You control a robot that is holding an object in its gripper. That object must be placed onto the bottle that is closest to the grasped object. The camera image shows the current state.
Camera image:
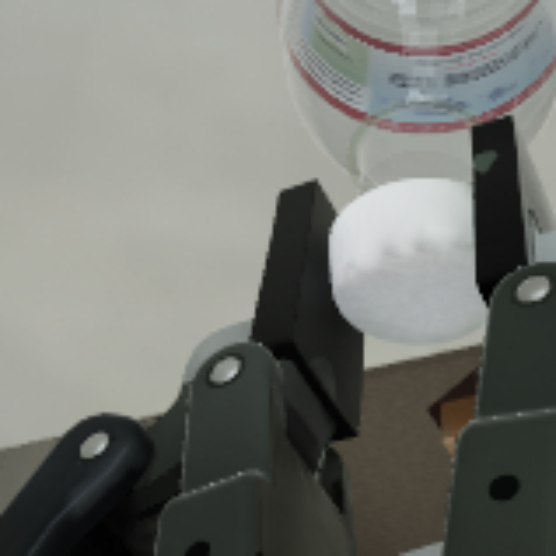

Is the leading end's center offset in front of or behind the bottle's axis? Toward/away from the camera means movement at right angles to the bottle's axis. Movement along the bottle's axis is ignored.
In front
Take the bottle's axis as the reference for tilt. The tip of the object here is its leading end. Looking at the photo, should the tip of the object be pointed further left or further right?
It should be pointed further right.
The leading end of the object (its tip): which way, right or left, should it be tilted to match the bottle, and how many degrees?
Right, 4°
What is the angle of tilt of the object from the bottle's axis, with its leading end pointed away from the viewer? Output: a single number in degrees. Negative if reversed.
-6
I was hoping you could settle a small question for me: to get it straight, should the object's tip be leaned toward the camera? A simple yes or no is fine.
No
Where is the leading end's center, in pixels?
(420, 238)
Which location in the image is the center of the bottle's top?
(421, 198)
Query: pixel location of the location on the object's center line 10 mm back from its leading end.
(424, 289)
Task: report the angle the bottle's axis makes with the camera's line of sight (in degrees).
42
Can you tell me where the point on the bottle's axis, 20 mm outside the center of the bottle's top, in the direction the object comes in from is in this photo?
(421, 281)
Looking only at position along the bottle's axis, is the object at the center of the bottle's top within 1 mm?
No
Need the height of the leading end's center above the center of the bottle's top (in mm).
19
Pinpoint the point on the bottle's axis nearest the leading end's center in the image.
(421, 278)
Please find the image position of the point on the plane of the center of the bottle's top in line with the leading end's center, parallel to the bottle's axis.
(420, 158)
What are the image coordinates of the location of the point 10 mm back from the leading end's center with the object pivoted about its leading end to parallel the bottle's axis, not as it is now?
(419, 285)
